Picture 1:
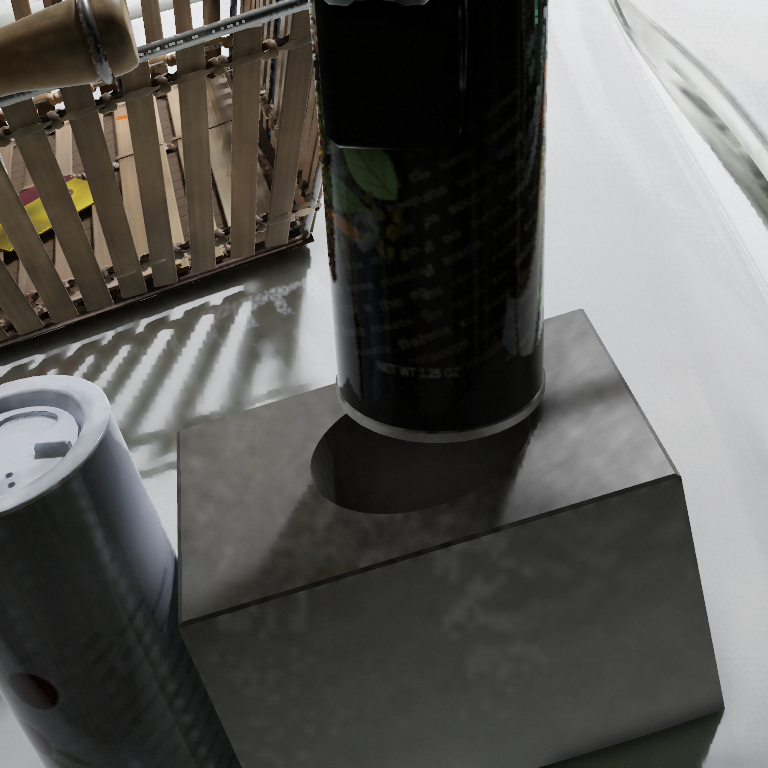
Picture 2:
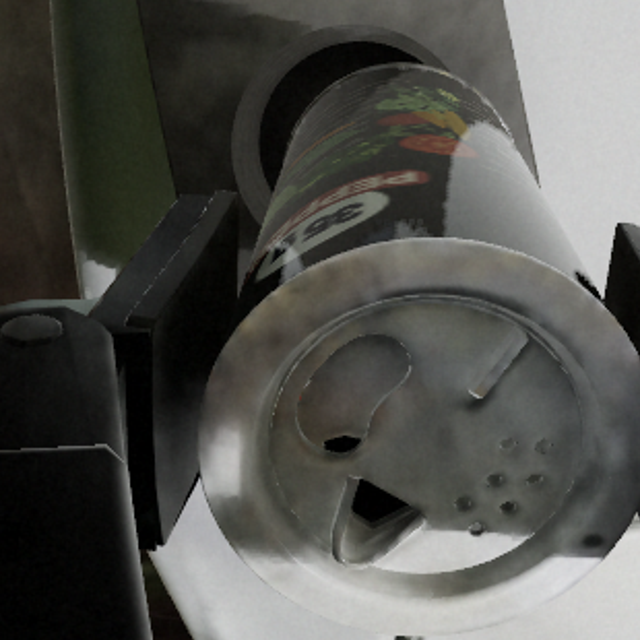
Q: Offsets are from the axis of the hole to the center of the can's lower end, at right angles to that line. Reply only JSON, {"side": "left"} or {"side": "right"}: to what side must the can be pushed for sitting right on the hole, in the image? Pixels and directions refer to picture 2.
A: {"side": "left"}

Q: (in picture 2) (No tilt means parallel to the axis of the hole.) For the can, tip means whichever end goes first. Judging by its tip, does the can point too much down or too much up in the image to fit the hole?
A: up

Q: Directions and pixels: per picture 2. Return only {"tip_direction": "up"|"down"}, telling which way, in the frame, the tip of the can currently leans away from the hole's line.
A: {"tip_direction": "up"}

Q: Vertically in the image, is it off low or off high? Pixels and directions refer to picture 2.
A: Low

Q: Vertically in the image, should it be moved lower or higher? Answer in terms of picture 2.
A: Higher
